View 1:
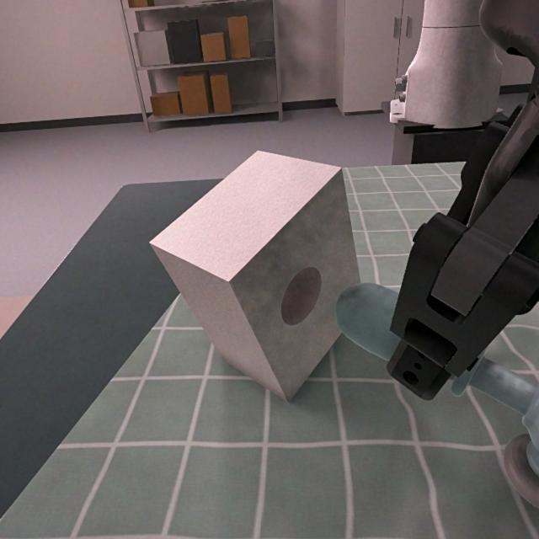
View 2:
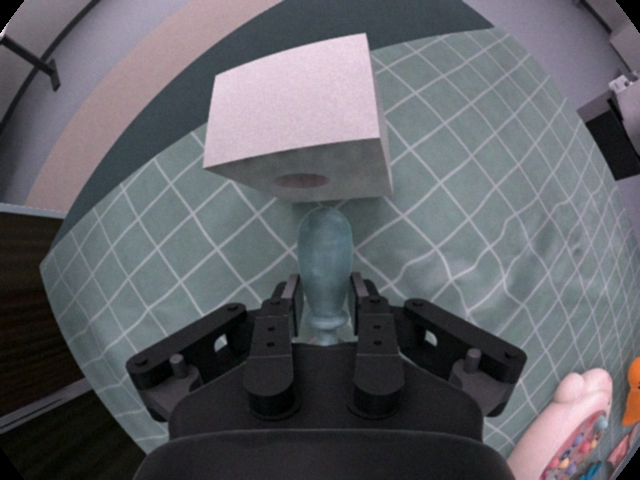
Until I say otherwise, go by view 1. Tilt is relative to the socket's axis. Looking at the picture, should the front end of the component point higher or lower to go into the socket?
lower
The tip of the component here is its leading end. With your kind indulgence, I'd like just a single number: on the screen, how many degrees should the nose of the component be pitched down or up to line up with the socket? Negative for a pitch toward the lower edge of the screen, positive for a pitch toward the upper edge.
-5°
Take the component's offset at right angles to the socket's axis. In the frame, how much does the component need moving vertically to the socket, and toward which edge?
7 mm, toward the bottom edge
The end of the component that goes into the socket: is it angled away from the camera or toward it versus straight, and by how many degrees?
Toward the camera, 5°
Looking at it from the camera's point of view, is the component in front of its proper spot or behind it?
behind
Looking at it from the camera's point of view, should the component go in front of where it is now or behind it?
front
